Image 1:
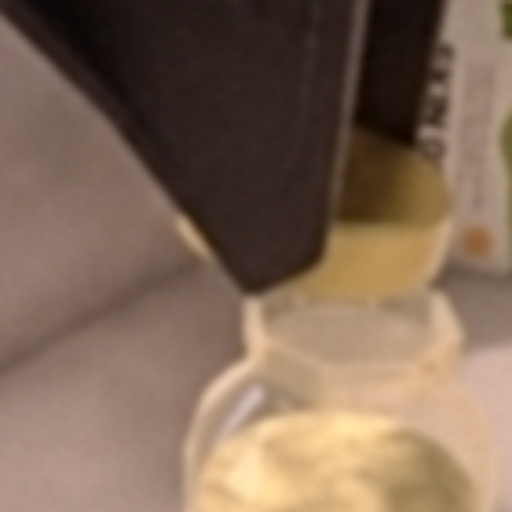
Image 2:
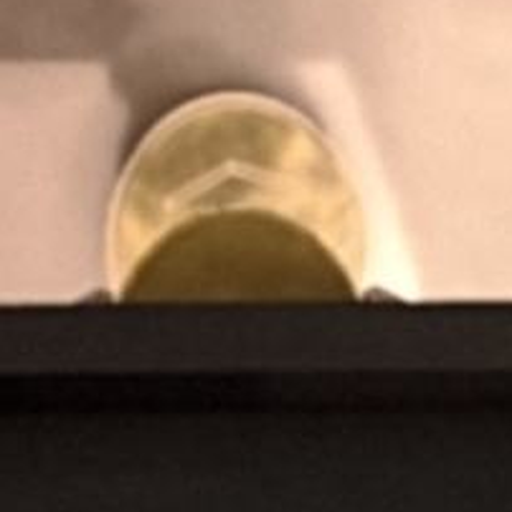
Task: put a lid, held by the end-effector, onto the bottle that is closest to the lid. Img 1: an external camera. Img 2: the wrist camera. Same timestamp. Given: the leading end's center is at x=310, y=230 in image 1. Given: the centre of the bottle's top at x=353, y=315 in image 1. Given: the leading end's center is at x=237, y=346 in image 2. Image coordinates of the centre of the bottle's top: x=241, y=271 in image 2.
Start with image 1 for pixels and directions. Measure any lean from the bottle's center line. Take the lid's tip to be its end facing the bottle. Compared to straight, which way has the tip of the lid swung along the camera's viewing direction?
Away from the camera
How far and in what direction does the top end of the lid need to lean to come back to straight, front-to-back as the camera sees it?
2° away from the camera
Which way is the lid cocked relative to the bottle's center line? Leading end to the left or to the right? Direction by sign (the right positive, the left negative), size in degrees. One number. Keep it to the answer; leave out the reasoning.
-8
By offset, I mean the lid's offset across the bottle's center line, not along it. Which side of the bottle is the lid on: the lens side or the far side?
the far side
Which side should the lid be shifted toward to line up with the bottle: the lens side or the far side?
the lens side
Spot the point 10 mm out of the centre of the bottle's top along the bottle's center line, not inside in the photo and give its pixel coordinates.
x=358, y=251
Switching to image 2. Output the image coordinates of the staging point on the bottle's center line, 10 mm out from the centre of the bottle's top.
x=243, y=287
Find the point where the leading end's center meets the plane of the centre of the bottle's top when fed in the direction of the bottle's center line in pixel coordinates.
x=235, y=324
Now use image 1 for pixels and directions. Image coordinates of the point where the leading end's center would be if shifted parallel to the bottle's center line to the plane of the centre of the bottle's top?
x=307, y=301
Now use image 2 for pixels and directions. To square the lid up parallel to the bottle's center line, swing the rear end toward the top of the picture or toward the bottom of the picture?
down
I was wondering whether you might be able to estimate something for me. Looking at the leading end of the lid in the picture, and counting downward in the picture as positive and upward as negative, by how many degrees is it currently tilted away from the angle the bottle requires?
+8°
